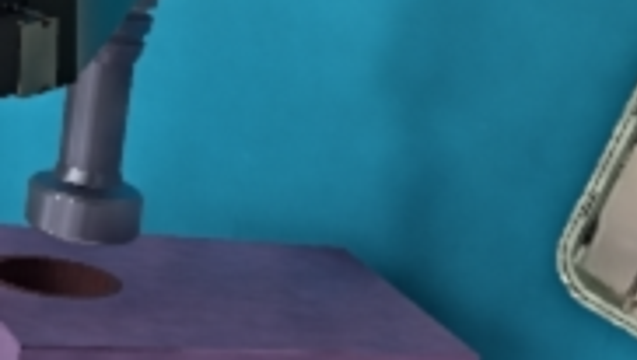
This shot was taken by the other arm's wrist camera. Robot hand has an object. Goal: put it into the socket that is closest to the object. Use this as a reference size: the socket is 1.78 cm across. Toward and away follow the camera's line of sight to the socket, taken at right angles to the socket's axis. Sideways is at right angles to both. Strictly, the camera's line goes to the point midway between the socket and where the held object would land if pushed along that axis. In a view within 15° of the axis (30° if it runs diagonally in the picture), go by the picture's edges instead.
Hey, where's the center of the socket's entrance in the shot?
(51, 276)

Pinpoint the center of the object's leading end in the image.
(82, 230)

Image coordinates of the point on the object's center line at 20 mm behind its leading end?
(95, 120)

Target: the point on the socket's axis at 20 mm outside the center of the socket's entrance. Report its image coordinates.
(62, 167)

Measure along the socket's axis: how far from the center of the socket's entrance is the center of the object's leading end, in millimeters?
9.4 mm

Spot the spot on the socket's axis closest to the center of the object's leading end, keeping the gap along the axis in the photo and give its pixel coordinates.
(56, 226)
